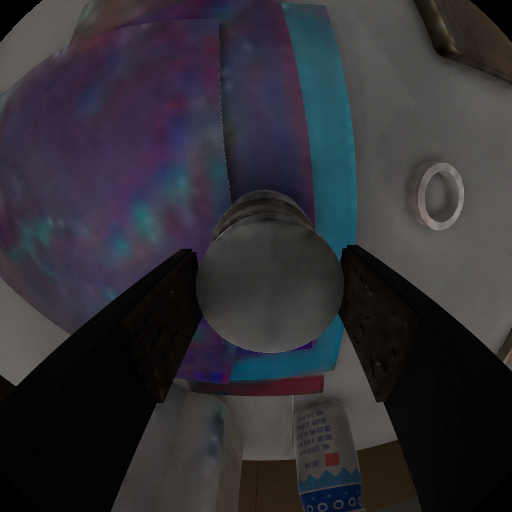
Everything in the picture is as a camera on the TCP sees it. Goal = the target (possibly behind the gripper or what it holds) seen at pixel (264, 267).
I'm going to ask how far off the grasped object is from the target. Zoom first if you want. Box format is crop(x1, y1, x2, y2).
crop(150, 150, 360, 360)
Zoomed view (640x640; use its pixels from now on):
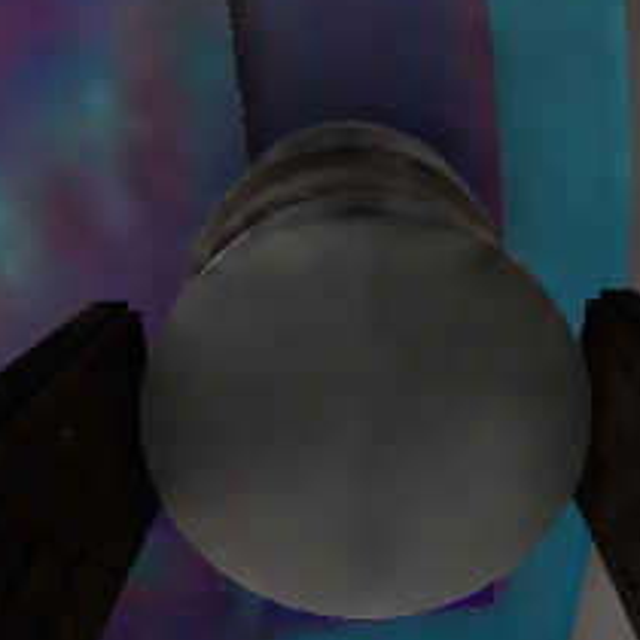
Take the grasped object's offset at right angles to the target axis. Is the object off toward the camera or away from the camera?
away from the camera
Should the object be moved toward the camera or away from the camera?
toward the camera
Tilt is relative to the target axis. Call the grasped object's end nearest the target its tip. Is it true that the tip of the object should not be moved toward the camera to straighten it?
No
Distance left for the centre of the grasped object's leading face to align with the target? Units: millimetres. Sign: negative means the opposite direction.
2.2
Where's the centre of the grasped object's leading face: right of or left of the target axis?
right
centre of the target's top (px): [348, 357]
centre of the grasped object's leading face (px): [365, 389]
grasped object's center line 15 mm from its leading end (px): [365, 446]
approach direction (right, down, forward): [0.04, -0.38, 0.92]
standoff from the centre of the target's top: 4.9 mm
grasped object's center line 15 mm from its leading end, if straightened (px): [366, 455]
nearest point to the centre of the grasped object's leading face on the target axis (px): [347, 373]
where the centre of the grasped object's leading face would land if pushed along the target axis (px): [365, 372]
